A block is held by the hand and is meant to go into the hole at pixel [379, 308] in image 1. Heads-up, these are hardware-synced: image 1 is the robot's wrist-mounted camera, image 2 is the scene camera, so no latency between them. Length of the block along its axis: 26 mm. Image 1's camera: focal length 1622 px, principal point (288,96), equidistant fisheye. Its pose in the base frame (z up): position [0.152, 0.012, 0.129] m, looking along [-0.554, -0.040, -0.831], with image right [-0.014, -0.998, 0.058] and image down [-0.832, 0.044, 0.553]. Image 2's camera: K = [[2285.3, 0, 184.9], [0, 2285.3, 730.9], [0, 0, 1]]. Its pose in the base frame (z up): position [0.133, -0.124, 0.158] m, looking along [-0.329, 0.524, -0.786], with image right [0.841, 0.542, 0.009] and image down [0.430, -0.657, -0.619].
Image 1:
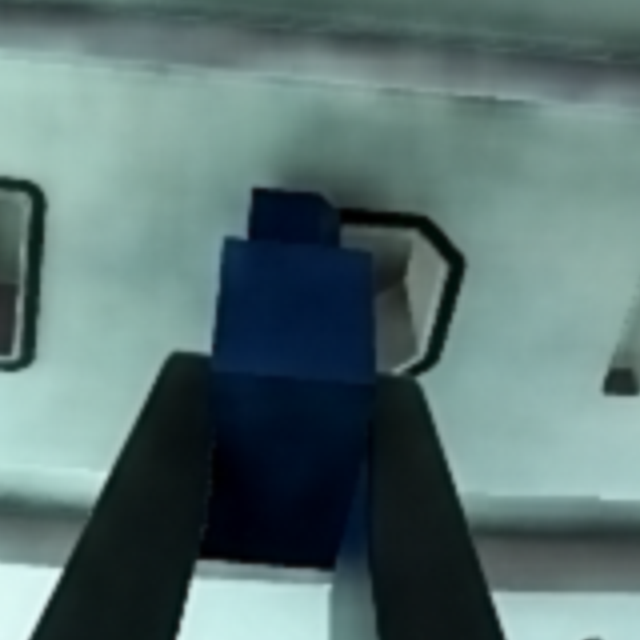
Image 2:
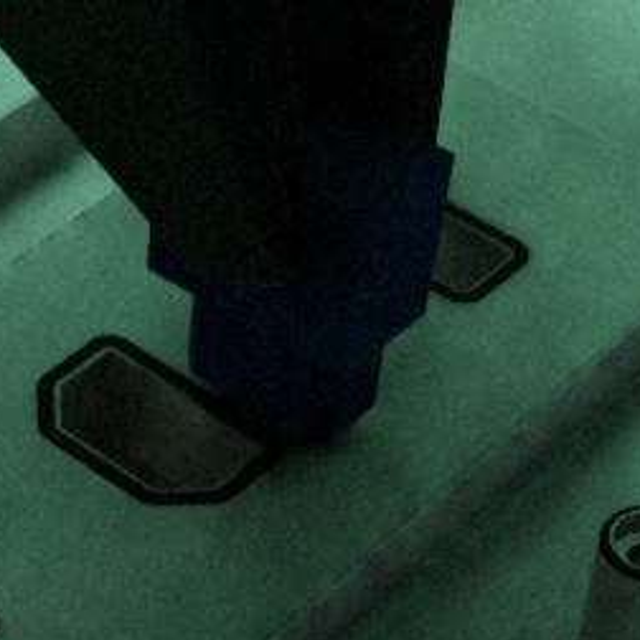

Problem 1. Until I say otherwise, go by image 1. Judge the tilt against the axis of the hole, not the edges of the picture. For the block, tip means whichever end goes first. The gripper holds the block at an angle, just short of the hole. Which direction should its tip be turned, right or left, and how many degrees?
Left, 4.6 degrees

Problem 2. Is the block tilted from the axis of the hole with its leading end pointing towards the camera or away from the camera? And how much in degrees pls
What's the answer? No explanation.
1.7 degrees away

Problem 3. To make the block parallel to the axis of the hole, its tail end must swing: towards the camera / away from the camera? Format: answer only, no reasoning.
Away

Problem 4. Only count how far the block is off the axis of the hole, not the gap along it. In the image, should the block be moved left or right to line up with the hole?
Right

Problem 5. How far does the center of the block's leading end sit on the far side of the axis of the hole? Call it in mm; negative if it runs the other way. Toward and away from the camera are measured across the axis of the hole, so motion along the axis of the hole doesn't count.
-8.7

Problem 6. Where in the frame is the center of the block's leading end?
(288,266)

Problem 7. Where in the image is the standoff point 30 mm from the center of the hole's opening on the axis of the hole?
(416,553)

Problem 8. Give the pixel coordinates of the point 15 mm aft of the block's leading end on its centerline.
(283,379)

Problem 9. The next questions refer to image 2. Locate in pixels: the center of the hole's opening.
(146,426)

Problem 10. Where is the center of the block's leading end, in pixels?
(273,383)

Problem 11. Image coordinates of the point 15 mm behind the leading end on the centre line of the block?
(291,245)

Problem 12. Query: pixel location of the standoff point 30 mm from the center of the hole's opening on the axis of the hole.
(144,150)

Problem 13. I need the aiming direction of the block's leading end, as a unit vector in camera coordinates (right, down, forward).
[-0.07, 0.66, 0.75]

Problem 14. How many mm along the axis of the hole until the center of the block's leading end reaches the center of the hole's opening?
2.6 mm

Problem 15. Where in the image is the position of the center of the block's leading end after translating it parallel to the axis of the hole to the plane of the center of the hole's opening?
(272,404)

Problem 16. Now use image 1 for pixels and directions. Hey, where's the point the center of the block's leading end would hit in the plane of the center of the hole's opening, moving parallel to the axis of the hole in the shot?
(286,248)
